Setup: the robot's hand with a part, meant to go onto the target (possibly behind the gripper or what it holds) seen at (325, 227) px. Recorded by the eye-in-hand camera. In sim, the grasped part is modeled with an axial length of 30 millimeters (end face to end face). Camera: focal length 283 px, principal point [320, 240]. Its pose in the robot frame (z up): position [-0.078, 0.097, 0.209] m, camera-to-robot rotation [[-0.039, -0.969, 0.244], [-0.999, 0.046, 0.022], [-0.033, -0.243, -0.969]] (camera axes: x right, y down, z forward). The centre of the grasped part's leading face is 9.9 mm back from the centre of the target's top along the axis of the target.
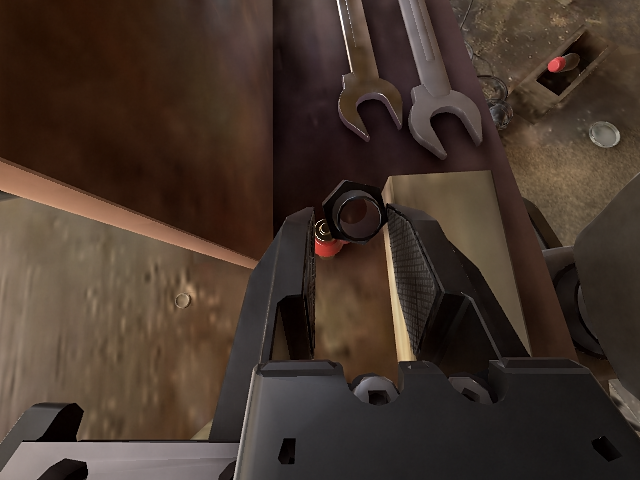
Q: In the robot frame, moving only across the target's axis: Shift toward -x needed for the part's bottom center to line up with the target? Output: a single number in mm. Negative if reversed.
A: +4.8

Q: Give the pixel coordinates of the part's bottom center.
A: [351, 208]

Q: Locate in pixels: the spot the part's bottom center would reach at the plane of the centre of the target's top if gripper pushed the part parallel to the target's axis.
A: [349, 216]

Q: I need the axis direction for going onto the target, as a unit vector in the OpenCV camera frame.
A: [0.03, 0.24, 0.97]

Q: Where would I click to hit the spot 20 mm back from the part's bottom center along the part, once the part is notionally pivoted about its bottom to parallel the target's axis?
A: [355, 188]

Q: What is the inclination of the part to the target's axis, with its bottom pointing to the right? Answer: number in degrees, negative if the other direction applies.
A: -3

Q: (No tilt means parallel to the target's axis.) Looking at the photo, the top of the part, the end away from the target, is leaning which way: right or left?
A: right

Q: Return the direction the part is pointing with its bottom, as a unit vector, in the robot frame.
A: [0.45, -0.01, -0.89]

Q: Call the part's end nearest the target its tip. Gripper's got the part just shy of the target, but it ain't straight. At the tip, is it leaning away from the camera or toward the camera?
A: Away

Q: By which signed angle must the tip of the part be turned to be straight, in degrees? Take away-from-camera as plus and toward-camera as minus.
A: -27°

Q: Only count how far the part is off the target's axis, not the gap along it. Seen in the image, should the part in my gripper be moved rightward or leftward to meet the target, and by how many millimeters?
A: Leftward, 10.4 mm

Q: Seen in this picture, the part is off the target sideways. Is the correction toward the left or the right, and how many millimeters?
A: Toward the left, 10.4 mm

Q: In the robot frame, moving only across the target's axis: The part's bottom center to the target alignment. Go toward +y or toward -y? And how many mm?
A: +y, 11.2 mm

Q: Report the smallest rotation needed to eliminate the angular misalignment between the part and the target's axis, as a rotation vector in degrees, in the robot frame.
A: [1, 27, 0]

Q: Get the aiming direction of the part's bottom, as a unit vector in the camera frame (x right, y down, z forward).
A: [0.02, -0.22, 0.98]

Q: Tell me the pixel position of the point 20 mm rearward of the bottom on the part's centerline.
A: [356, 215]

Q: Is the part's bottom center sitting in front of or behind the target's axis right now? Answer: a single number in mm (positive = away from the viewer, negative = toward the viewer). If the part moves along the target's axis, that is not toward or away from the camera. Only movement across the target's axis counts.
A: +6.4

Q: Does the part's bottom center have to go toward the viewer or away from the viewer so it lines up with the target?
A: Toward

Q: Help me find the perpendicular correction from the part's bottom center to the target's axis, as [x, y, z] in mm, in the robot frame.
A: [-4.8, 11.2, 0.0]
